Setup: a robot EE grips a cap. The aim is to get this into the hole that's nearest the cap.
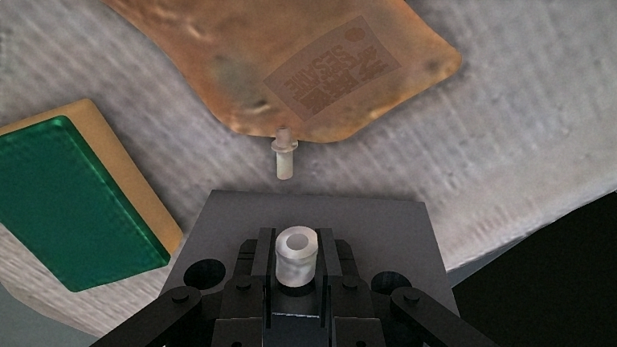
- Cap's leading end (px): [294, 273]
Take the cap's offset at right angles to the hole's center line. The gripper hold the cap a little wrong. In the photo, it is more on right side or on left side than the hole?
Left side
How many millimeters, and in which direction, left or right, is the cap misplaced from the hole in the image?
1 mm, left
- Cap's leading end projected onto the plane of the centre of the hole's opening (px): [294, 286]
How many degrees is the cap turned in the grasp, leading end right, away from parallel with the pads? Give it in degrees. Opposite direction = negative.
-2
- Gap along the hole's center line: 8 mm
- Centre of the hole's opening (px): [296, 280]
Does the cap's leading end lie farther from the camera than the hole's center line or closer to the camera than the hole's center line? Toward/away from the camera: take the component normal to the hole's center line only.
Closer
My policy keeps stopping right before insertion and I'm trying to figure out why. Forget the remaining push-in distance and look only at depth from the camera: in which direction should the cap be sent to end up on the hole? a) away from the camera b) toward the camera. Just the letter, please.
a
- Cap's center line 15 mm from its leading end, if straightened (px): [294, 246]
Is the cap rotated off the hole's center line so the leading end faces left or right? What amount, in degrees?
Left, 3°
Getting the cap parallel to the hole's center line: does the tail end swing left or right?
Left
